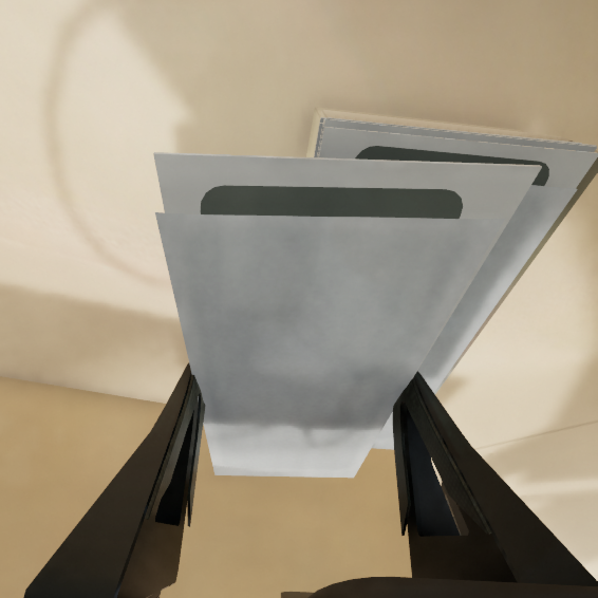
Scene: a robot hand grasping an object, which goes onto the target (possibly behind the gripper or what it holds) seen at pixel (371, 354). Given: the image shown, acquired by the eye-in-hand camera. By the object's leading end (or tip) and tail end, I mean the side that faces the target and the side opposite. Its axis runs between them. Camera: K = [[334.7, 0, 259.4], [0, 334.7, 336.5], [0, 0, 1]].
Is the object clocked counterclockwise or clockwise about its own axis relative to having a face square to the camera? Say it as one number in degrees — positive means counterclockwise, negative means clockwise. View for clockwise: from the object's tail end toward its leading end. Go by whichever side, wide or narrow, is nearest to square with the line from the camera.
-9.3

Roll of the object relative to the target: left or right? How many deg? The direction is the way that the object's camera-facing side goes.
2.9° left

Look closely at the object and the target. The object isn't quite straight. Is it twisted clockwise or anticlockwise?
anticlockwise

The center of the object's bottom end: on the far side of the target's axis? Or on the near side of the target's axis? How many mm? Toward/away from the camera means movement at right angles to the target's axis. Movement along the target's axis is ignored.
15.2 mm to the near side

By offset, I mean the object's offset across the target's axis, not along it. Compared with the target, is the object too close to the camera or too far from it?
Too close

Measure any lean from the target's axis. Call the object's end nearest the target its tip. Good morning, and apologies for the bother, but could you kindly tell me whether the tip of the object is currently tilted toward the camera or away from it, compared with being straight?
Toward

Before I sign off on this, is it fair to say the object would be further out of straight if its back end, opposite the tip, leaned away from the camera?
Yes

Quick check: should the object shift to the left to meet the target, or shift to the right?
It should shift to the right.
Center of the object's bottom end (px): (300, 390)
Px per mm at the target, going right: 2.2
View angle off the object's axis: 56.4°
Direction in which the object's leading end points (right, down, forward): [0.01, -0.73, 0.68]
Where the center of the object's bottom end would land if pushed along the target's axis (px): (297, 345)
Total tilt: 4.2°
